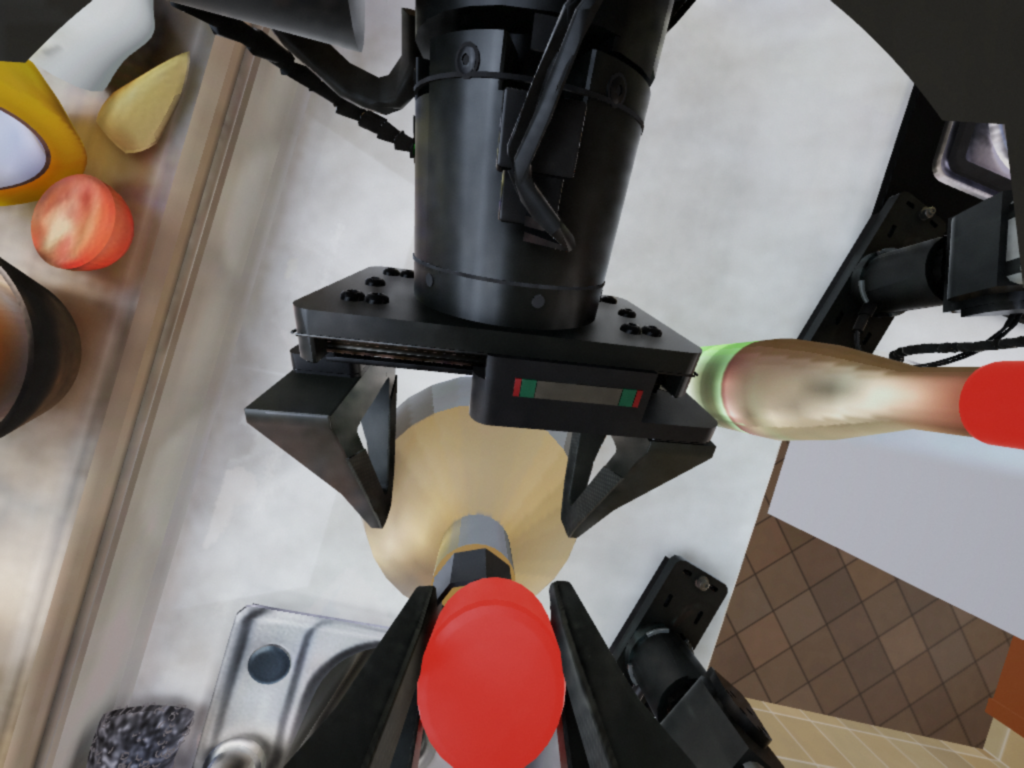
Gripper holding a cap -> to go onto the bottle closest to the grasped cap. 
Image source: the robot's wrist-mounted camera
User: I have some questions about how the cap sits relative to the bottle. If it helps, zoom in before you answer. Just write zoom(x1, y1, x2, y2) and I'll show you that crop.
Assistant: zoom(350, 500, 590, 740)
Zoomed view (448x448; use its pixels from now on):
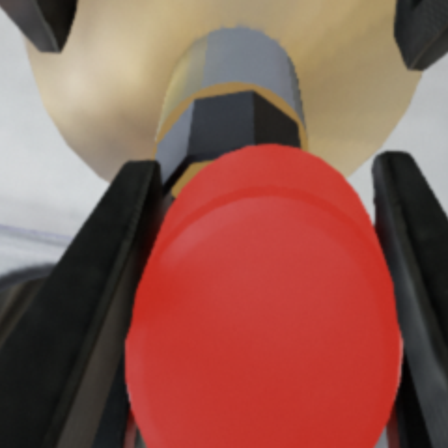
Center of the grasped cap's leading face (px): (266, 263)
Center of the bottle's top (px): (229, 228)
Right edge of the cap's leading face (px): (376, 256)
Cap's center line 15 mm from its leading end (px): (265, 326)
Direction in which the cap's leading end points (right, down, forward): [-0.04, 0.24, 0.97]
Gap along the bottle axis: 6.7 mm
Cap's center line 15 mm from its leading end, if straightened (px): (271, 364)
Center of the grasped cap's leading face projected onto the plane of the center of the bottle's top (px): (265, 228)
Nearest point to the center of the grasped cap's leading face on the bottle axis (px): (228, 263)

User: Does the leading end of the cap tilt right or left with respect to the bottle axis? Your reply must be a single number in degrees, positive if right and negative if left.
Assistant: 2.6

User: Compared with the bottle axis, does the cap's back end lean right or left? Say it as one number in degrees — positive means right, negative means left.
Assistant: -2.6

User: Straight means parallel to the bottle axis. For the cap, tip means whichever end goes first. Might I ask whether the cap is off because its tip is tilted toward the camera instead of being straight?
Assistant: No

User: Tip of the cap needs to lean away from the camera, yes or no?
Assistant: No

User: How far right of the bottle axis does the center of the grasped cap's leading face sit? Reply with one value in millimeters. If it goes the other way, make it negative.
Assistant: 5.4

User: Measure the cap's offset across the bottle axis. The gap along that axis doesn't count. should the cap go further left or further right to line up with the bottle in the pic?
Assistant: further left

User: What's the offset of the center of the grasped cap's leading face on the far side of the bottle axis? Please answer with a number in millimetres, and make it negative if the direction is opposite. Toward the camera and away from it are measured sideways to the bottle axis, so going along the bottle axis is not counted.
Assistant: 0.4
